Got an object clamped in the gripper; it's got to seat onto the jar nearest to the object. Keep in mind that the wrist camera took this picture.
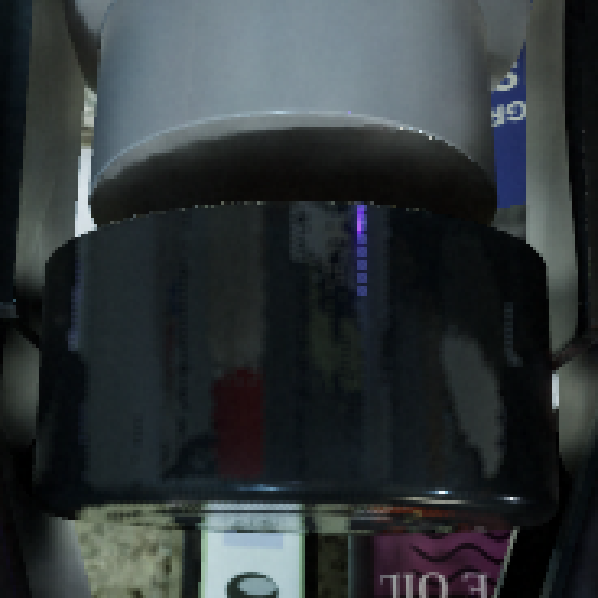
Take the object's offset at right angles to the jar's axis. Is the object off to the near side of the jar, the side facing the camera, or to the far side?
near

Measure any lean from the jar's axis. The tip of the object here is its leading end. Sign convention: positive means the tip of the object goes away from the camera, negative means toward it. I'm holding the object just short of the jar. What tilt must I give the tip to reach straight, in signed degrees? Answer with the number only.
8

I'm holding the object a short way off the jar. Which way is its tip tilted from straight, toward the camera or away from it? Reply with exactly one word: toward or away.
toward
